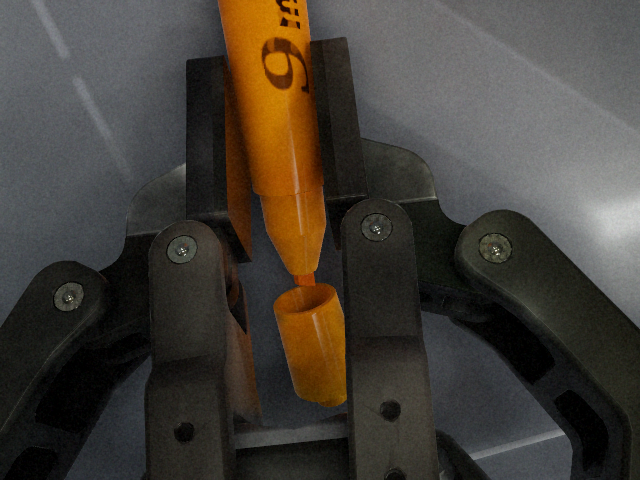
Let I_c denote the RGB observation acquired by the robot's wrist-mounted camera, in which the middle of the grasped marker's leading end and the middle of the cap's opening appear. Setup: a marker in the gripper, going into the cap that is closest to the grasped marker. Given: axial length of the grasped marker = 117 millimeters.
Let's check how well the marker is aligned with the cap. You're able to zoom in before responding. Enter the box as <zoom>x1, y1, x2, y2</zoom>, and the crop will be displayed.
<zoom>180, 130, 420, 370</zoom>
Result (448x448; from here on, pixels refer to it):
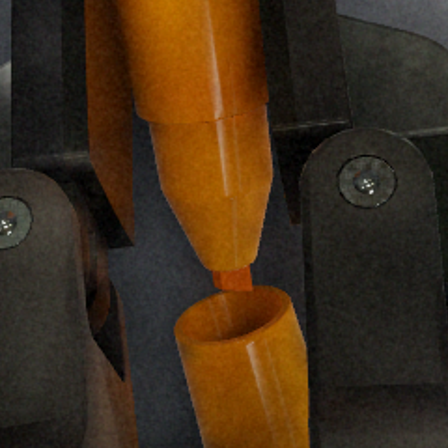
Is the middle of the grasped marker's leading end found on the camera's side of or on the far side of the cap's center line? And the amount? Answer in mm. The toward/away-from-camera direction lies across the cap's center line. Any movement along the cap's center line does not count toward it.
3 mm to the camera's side
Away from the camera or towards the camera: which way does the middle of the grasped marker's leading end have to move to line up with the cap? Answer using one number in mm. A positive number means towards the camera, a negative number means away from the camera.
-3
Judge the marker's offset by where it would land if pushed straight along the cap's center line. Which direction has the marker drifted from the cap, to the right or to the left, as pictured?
It has drifted to the right.
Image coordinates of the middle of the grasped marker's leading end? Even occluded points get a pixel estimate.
(238,294)
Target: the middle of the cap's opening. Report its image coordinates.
(231,314)
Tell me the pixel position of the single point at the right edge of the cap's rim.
(281,299)
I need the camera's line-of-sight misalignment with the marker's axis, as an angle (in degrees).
64
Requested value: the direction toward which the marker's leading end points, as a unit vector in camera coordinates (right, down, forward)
[0.13, 0.92, 0.37]
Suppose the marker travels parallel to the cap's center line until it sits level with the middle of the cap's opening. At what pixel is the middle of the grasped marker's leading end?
(246,321)
